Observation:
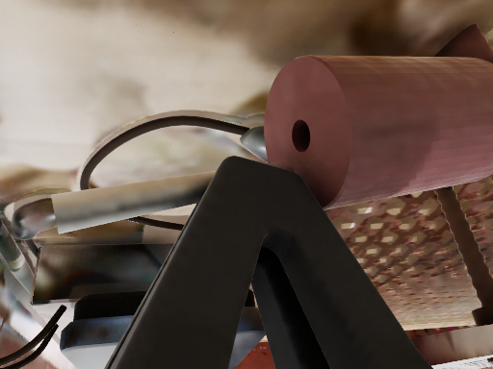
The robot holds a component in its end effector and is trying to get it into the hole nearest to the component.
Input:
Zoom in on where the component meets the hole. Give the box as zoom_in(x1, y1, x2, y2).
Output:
zoom_in(80, 50, 330, 300)
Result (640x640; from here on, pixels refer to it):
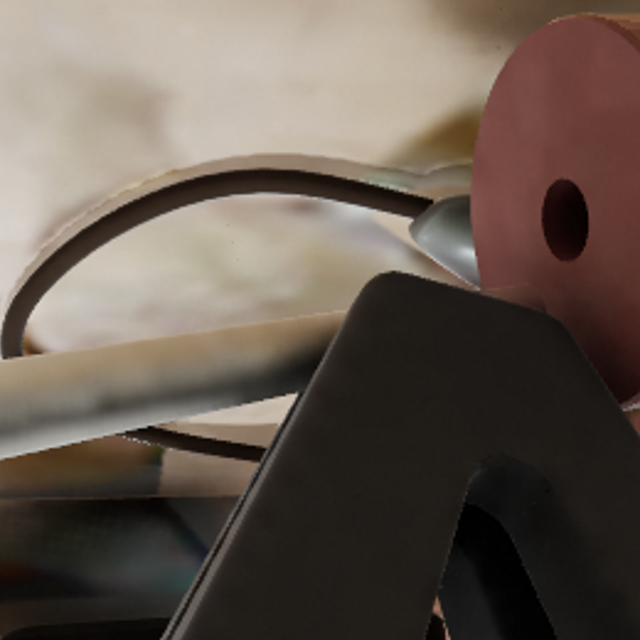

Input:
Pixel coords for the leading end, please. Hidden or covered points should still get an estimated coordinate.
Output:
(530, 311)

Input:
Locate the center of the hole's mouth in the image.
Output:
(564, 220)

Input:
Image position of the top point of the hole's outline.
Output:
(560, 178)

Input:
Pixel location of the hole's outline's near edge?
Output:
(588, 216)

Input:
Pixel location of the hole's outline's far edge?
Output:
(542, 224)

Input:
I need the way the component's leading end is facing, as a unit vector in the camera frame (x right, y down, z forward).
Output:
[0.89, -0.17, 0.43]

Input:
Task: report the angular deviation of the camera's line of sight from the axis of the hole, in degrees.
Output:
56°

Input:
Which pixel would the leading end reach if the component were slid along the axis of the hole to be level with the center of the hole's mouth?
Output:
(554, 308)

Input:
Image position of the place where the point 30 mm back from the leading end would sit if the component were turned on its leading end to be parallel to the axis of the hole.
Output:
(107, 368)

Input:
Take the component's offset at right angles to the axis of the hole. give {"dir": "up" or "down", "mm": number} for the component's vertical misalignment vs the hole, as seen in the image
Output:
{"dir": "down", "mm": 6.2}

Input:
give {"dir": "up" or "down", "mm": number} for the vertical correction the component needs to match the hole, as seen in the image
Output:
{"dir": "up", "mm": 6.2}

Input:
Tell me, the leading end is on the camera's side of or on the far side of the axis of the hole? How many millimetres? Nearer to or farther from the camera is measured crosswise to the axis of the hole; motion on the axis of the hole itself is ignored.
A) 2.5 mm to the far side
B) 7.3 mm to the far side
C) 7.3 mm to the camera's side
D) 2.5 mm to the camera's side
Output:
A

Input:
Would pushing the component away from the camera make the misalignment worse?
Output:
Yes

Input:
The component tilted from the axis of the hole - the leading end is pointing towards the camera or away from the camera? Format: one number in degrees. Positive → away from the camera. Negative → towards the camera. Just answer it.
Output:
0
